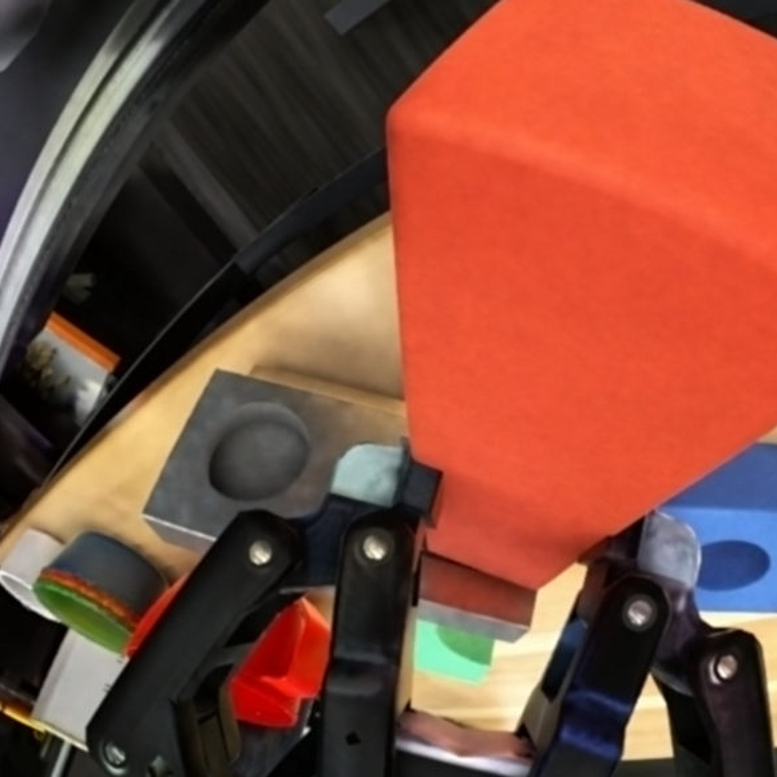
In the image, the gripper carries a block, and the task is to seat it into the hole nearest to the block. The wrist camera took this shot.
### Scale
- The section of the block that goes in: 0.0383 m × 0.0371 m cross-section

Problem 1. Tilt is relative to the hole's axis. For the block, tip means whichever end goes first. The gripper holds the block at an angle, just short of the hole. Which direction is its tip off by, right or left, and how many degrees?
Right, 2 degrees
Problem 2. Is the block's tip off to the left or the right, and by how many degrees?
The right, 2°
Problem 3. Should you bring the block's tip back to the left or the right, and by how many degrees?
The left, 2°
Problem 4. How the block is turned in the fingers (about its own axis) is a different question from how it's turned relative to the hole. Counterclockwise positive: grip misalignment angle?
-6°
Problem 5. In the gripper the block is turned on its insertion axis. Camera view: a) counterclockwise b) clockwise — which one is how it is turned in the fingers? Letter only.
b
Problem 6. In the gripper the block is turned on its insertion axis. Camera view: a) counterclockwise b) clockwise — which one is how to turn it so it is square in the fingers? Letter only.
a
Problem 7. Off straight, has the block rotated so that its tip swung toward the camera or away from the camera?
Away from the camera
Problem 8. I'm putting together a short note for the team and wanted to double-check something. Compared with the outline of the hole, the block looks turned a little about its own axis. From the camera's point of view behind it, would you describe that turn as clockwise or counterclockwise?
Clockwise
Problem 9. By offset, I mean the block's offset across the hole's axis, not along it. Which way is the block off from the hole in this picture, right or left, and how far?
Right, 20.7 mm
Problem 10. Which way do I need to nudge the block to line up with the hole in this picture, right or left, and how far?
Left, 20.7 mm
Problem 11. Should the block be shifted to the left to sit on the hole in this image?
Yes
